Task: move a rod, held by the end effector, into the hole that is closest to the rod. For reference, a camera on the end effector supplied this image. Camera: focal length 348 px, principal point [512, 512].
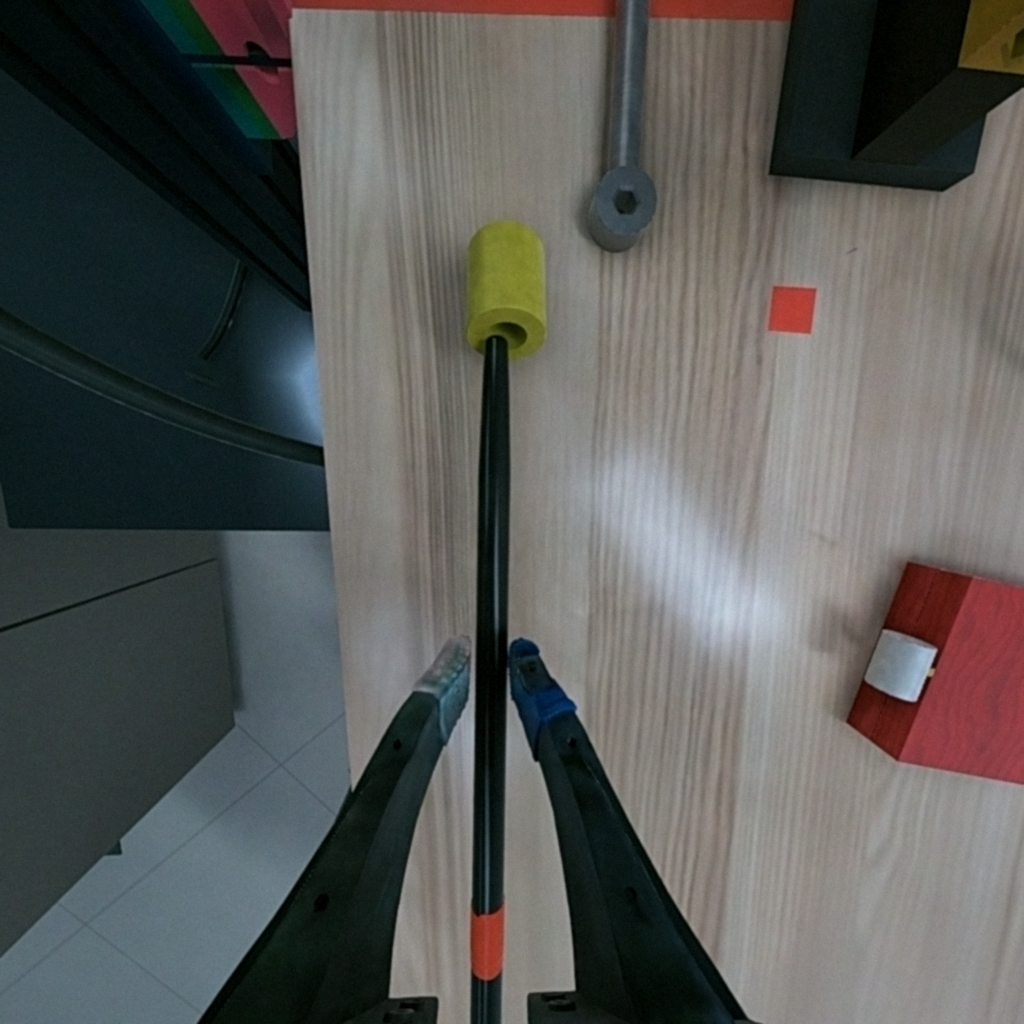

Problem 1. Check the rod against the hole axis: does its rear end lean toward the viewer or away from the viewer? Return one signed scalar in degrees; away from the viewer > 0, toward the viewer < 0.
12
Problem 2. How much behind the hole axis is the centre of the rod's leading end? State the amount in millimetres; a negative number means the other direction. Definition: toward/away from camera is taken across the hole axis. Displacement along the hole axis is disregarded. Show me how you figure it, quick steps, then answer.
Leading end at [496, 337], hole at [506, 336]
Gap along the axis ≈ 0.3 mm
Pushed straight in, it lands at [496, 336]
Its miss has a component of 0.3 px toward the viewer
Scale that way ≈ 1.99 px/mm
Offset = 0.3 / 1.99 = 0.2 mm
=> -0.2
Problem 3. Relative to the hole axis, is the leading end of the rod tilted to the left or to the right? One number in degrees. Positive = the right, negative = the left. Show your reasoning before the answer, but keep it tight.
Leading end at [496, 337]
50 mm back along its center line: [494, 485]
If it were straight, that would be at [496, 480]
The difference has a component of 3.0 px to the left
At about 3.06 px/mm, that's 3.0 / 3.06 = 1.0 mm
Its rear end leans asin(1.0 / 50) = 1° that way, so its leading end points to the right
=> 1
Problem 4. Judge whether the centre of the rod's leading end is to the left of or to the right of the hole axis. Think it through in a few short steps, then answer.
Leading end at [496, 337], hole at [506, 336]
Gap along the axis ≈ 0.3 mm
Pushed straight in, it lands at [496, 336]
Its miss has a component of 9.6 px to the left
Scale that way ≈ 2.96 px/mm
Offset = 9.6 / 2.96 = 3.2 mm
=> Left
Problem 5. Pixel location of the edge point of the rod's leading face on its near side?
[496, 331]
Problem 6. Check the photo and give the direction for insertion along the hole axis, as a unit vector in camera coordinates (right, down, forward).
[-0.01, -0.98, 0.18]
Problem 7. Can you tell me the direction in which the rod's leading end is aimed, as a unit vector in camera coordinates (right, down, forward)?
[0.02, -1.00, -0.03]
